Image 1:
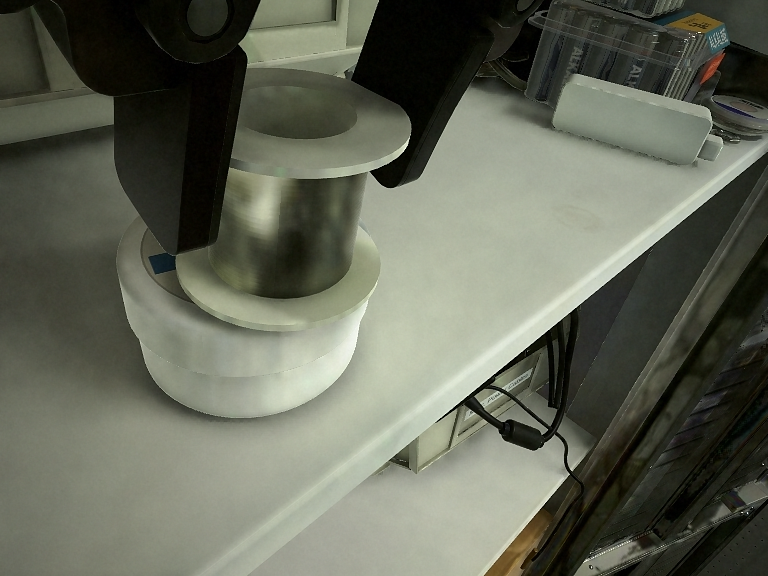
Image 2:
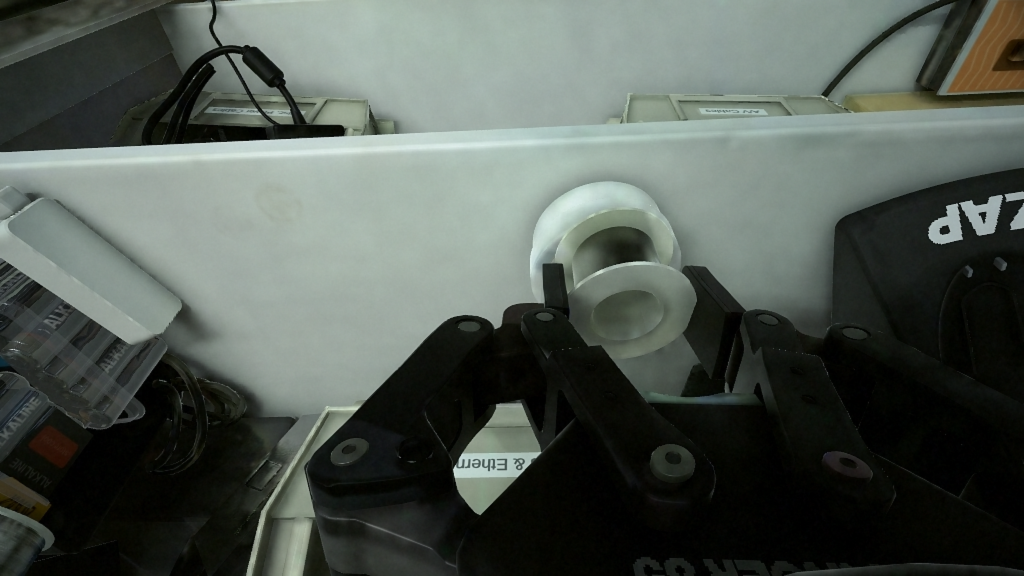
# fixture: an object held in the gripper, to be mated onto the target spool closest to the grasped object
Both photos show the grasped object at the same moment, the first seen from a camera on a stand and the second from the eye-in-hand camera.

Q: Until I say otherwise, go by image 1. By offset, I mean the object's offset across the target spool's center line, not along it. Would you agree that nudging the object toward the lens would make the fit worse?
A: Yes
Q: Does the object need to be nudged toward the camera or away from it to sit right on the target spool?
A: Away from it
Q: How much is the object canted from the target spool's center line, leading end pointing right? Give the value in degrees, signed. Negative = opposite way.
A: 0
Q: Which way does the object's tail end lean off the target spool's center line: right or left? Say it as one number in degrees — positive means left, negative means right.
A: 0
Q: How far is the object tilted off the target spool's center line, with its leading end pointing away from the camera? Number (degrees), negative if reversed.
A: 0
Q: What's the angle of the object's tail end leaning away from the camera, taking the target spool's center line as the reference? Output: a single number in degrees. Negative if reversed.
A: 0
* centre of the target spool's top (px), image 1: (252, 238)
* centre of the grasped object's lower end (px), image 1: (281, 259)
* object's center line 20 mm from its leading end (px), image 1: (285, 174)
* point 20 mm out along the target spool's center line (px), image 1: (252, 156)
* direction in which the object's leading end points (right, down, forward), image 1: [-0.15, 0.78, 0.61]
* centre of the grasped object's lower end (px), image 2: (612, 256)
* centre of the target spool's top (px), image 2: (604, 277)
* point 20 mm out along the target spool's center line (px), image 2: (612, 313)
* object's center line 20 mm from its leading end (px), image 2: (620, 292)
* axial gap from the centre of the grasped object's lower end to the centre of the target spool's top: 2.1 mm
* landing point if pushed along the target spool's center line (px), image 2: (611, 253)
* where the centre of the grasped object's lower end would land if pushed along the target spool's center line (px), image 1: (281, 267)
